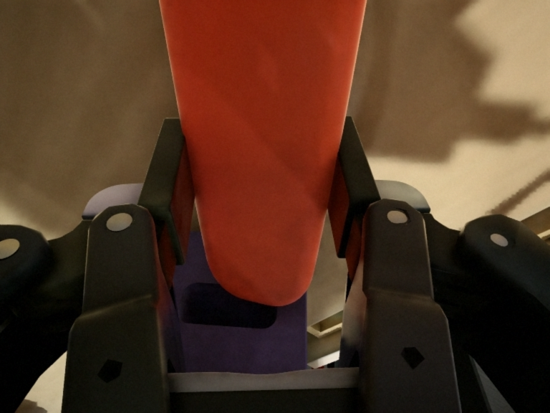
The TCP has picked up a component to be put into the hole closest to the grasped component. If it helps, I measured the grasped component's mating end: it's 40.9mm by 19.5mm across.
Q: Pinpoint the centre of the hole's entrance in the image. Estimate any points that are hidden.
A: (228, 304)
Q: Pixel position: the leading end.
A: (262, 287)
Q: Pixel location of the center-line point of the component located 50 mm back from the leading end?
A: (262, 193)
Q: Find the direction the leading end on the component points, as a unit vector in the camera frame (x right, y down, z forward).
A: [-0.03, 0.74, 0.67]
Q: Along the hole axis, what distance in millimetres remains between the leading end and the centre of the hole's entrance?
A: 11.6 mm
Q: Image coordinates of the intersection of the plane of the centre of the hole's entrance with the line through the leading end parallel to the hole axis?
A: (262, 303)
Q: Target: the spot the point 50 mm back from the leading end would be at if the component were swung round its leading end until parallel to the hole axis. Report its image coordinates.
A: (263, 192)
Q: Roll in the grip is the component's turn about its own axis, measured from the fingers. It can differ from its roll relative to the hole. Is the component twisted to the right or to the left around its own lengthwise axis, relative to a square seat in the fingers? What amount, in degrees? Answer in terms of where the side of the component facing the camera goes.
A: left, 17°
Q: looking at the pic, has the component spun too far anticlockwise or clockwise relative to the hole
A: clockwise
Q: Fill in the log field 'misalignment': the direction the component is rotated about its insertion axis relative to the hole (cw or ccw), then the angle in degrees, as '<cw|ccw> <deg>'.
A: cw 11
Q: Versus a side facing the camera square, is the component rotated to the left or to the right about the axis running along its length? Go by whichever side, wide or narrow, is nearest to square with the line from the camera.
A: left
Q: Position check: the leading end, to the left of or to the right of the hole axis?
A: right
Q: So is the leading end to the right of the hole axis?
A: yes
